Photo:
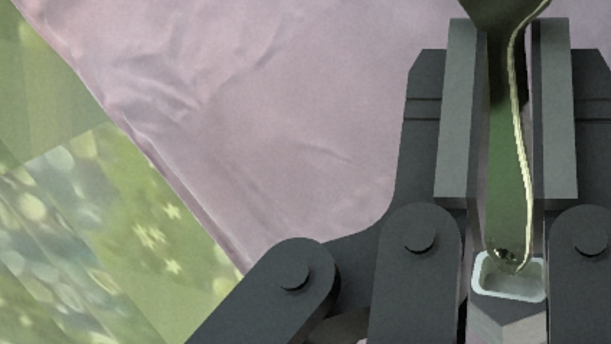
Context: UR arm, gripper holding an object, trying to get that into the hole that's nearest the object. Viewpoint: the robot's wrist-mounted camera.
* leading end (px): [511, 265]
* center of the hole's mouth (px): [510, 275]
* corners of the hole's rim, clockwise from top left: [483, 253], [544, 262], [538, 298], [477, 289]
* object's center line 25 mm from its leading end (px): [508, 213]
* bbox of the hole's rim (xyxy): [477, 253, 544, 298]
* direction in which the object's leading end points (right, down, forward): [0.07, 0.64, 0.77]
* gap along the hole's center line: 2 mm
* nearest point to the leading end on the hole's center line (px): [510, 272]
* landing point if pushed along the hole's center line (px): [511, 268]
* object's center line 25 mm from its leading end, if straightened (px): [509, 220]
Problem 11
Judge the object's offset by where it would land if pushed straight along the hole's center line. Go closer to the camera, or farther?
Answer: Closer.
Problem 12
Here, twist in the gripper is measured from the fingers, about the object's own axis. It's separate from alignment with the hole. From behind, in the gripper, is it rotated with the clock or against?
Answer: with
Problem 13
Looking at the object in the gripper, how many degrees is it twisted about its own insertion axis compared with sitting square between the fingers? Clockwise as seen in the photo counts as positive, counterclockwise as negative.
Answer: 18.9°
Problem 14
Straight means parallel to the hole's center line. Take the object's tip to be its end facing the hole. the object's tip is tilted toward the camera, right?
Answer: yes
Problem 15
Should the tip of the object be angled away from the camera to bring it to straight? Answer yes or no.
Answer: yes
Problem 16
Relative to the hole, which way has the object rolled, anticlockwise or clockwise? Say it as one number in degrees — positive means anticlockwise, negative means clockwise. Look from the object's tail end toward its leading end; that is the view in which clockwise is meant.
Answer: -11.0
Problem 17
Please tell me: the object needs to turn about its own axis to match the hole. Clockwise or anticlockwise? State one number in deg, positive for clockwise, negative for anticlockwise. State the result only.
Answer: -11.0
